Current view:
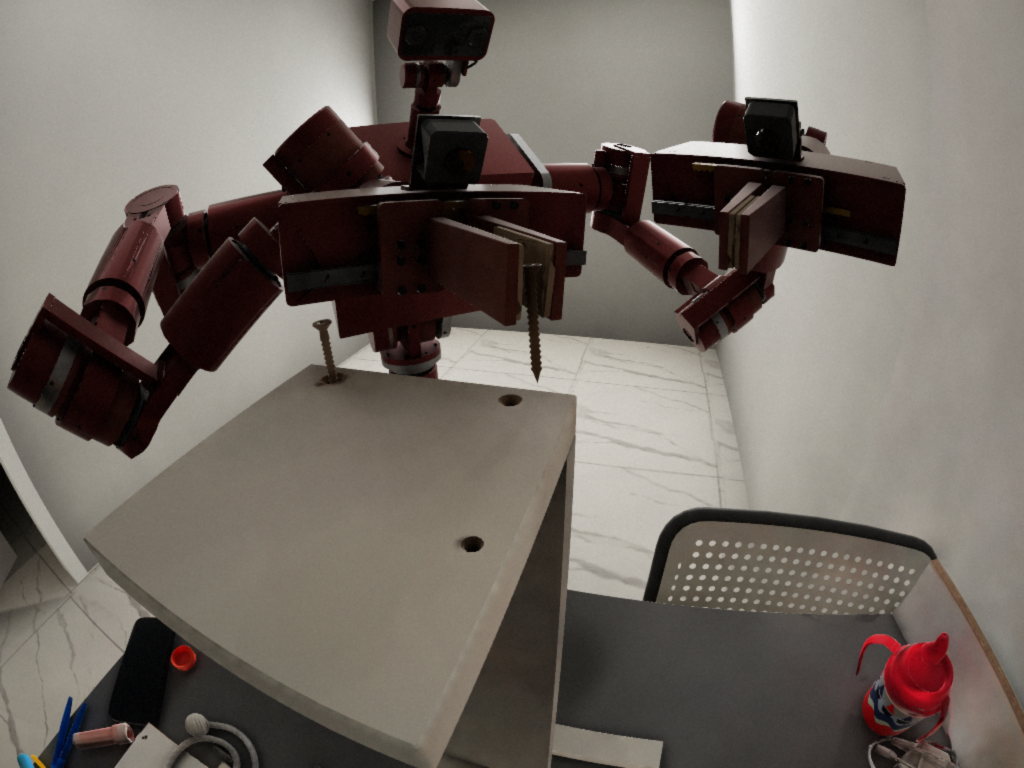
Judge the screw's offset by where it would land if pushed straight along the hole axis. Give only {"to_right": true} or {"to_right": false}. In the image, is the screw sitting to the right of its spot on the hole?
{"to_right": true}

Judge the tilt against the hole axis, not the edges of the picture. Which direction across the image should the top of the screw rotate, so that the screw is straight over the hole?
Right

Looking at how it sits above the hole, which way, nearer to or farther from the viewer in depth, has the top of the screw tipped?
Away from the viewer

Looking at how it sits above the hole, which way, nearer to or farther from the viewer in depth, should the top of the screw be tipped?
Toward the viewer

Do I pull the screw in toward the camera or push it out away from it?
Pull it in toward the camera, 1.0 mm.

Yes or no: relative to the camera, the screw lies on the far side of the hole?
Yes

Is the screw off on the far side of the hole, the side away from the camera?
Yes
